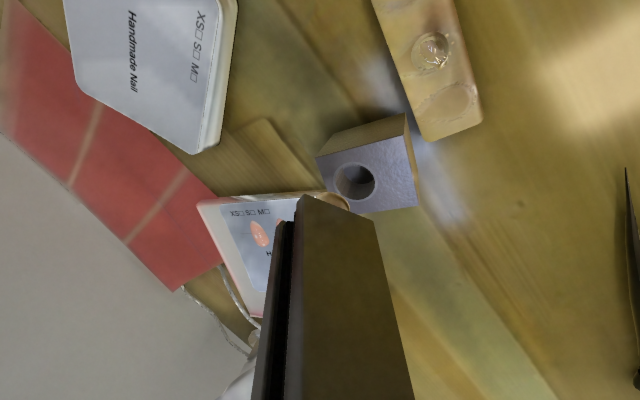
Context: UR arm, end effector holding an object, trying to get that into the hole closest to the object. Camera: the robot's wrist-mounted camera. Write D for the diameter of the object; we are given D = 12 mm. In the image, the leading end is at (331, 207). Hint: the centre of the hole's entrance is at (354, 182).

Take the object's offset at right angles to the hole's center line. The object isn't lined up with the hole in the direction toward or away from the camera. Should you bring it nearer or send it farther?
Farther

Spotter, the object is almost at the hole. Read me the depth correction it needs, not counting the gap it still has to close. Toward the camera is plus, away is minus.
-0.9 mm
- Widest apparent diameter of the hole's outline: 40 px
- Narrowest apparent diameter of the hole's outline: 35 px
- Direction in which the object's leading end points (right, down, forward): [0.28, -0.59, 0.76]
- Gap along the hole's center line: 21.9 mm
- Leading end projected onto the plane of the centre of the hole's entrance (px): (345, 176)
